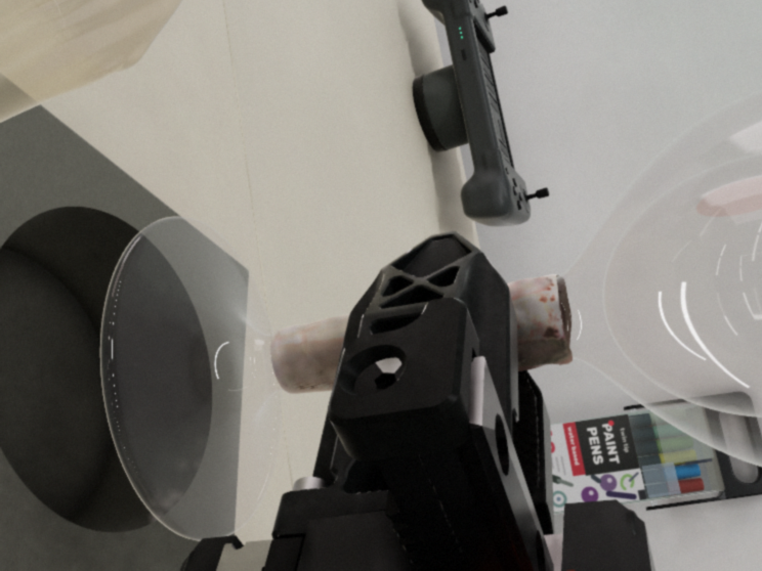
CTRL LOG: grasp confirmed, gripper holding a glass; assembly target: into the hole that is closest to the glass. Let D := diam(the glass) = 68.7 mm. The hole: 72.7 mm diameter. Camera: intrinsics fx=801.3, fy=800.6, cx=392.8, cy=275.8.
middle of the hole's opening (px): x=114, y=363
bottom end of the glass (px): x=202, y=374
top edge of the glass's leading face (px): x=175, y=217
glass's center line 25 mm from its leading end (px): x=308, y=357
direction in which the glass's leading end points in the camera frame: [-0.94, 0.17, 0.28]
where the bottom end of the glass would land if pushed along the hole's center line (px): x=123, y=393
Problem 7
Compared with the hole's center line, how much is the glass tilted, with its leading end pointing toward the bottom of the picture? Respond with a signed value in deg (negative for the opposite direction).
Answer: -4
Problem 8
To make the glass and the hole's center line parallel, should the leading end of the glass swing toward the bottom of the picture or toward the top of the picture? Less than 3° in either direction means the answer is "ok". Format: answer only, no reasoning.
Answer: down
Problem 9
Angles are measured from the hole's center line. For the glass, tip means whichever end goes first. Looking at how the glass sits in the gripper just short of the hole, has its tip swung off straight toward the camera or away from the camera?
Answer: Its tip has swung 4° toward the camera.
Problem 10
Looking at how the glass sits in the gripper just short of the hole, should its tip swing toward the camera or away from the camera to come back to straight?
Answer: Its tip should swing 4° away from the camera.
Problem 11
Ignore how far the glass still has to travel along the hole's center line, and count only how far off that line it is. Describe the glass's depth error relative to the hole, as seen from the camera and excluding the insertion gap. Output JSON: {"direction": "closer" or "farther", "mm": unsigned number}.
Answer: {"direction": "farther", "mm": 0.7}
